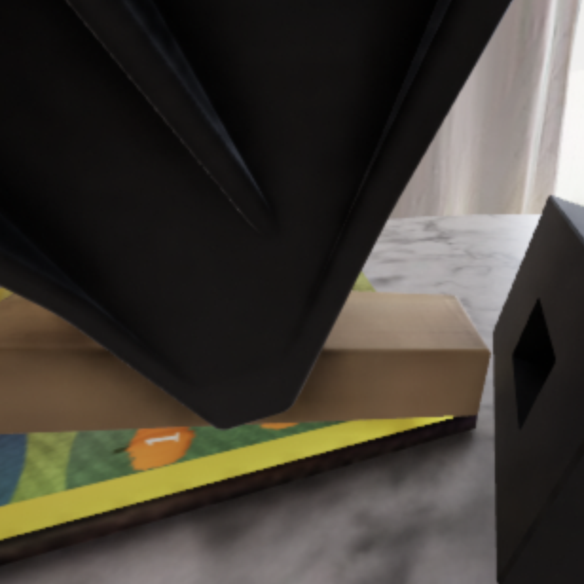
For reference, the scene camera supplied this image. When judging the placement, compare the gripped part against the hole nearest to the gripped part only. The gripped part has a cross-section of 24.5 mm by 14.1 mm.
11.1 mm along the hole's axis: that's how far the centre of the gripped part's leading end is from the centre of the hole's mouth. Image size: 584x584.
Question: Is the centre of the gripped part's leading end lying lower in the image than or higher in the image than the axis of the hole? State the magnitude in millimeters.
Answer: Lower, 2.4 mm
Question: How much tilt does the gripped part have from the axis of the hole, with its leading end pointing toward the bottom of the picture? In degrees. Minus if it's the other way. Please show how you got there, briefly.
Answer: Leading end at [467, 350]
50 mm back along its center line: [187, 349]
If it were straight, that would be at [224, 273]
The difference has a component of 76.5 px toward the bottom of the picture
At about 5.49 px/mm, that's 76.5 / 5.49 = 13.9 mm
Its rear end leans asin(13.9 / 50) = 16° that way, so its leading end points toward the top of the picture
Answer: -16
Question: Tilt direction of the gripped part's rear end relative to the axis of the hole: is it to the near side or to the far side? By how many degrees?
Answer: Near side, 13 degrees
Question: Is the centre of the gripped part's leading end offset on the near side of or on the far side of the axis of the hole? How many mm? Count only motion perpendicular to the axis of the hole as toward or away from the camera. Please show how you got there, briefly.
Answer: Leading end at [467, 350], hole at [529, 357]
Gap along the axis ≈ 11.1 mm
Pushed straight in, it lands at [519, 366]
Its miss has a component of 7.4 px to the far side
Scale that way ≈ 1.32 px/mm
Offset = 7.4 / 1.32 = 5.6 mm
Answer: Far side, 5.6 mm
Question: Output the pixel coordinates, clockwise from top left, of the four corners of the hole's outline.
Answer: [538, 295], [556, 360], [519, 432], [512, 355]
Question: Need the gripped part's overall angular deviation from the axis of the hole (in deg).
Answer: 20 degrees
